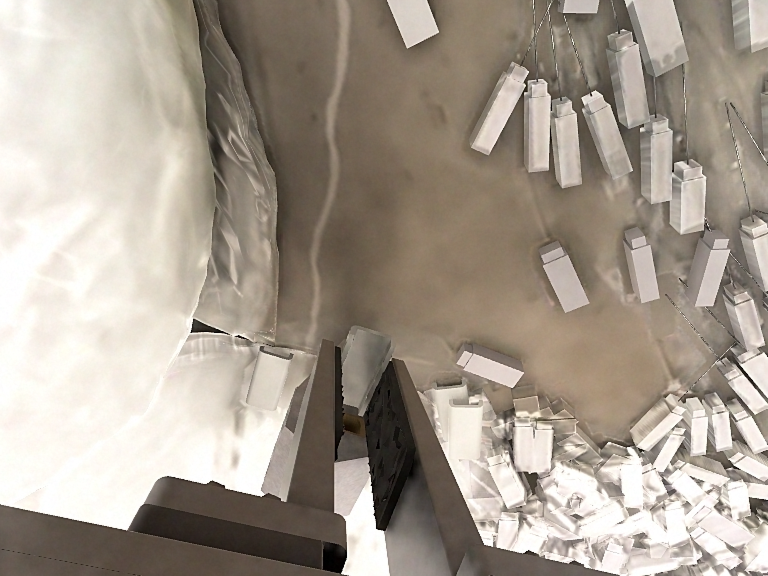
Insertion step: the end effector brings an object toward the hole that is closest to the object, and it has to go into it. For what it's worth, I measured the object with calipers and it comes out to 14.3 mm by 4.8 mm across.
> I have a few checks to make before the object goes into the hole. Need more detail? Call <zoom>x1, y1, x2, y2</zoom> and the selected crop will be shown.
<zoom>260, 310, 420, 470</zoom>
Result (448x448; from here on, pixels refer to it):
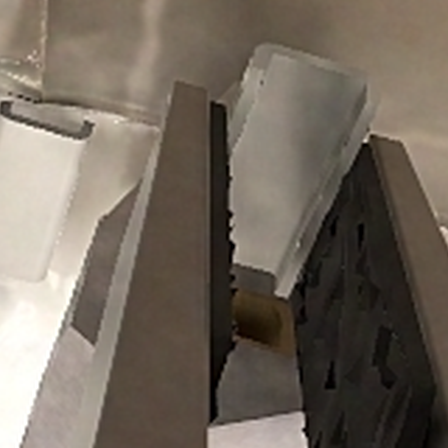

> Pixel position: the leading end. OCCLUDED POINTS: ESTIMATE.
(231, 267)

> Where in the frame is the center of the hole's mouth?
(216, 306)

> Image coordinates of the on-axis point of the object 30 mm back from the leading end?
(313, 81)

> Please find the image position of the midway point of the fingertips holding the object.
(260, 207)

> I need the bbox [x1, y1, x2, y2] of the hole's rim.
[144, 271, 281, 348]

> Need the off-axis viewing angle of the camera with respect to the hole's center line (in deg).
45 degrees

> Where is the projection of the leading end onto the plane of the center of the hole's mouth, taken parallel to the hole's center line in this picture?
(224, 283)

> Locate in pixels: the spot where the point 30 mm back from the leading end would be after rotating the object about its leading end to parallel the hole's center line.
(315, 76)

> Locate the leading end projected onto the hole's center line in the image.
(223, 290)

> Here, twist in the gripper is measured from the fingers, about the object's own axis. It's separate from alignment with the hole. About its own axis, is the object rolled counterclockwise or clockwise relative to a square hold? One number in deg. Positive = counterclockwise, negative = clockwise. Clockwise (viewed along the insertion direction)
0

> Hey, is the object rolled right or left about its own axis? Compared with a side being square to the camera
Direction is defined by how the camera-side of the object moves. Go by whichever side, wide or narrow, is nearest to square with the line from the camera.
Right

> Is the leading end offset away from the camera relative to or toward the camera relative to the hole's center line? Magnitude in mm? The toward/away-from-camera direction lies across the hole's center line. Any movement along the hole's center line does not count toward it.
Away, 4 mm

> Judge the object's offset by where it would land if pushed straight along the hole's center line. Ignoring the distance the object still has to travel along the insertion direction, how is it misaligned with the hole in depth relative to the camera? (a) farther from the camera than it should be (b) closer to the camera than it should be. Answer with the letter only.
a

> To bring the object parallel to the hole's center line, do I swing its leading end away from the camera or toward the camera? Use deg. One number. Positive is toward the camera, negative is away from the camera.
2

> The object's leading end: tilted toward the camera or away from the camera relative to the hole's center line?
Away
